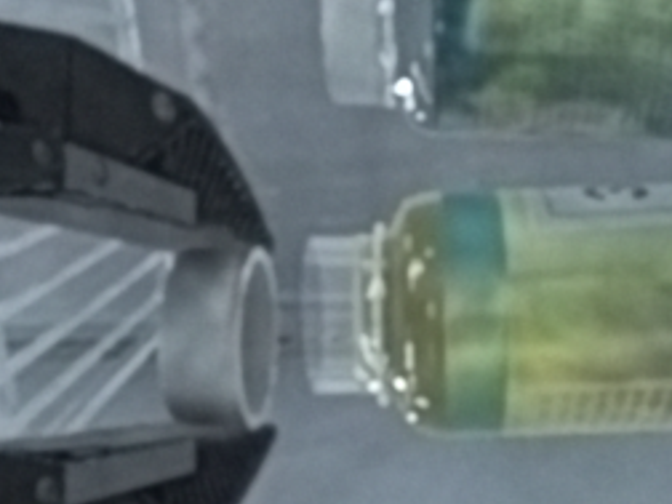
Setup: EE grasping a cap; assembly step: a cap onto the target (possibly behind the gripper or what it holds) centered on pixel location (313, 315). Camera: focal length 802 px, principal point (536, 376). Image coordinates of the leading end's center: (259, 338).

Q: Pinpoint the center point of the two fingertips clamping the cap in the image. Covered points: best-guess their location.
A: (223, 337)
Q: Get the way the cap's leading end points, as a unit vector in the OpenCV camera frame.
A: [0.99, 0.03, 0.13]
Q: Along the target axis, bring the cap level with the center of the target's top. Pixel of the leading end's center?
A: (315, 337)
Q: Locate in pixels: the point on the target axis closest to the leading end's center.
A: (256, 317)
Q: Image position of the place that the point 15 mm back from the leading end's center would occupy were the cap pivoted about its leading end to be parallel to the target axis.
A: (188, 340)
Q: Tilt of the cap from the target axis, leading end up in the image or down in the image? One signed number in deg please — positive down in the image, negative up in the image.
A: +3
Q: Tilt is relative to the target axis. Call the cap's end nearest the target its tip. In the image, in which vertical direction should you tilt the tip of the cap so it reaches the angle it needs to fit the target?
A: Up
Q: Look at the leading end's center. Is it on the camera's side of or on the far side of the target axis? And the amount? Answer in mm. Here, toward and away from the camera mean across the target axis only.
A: Can't tell exactly from this view: probably between 9.0 mm to the camera's side and 8.0 mm to the far side. A closer look or another angle would help.
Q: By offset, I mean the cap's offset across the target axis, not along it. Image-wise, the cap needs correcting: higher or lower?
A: Higher
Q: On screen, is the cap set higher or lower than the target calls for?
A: lower
